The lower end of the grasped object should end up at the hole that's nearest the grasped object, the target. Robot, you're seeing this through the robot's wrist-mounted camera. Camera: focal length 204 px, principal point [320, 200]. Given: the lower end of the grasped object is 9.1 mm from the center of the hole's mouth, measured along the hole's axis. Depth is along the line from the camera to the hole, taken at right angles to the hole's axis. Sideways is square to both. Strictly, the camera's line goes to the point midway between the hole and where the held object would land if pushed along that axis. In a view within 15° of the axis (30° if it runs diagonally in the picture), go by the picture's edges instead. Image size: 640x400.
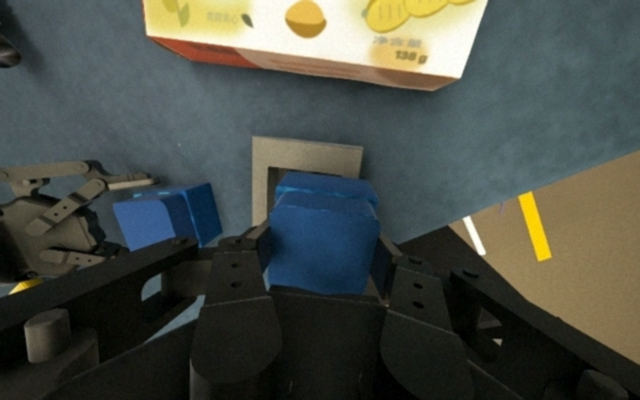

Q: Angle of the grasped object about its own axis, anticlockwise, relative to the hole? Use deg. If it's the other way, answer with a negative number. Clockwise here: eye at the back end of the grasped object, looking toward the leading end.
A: -1
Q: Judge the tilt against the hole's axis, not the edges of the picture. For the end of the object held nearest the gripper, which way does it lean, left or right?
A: right
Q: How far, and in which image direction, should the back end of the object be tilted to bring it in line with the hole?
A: 8° to the left
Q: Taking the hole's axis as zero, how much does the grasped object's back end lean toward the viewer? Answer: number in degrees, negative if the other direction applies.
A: -1
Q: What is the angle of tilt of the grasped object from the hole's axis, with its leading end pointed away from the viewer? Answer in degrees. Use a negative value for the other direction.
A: -1
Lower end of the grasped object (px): [323, 212]
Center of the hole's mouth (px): [301, 206]
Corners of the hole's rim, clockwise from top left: [267, 165], [342, 175], [332, 244], [266, 233]
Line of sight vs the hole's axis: 24°
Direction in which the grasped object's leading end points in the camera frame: [0.04, -0.37, 0.93]
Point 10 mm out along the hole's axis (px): [298, 210]
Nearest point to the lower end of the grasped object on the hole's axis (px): [298, 209]
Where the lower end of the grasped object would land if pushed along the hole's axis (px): [324, 208]
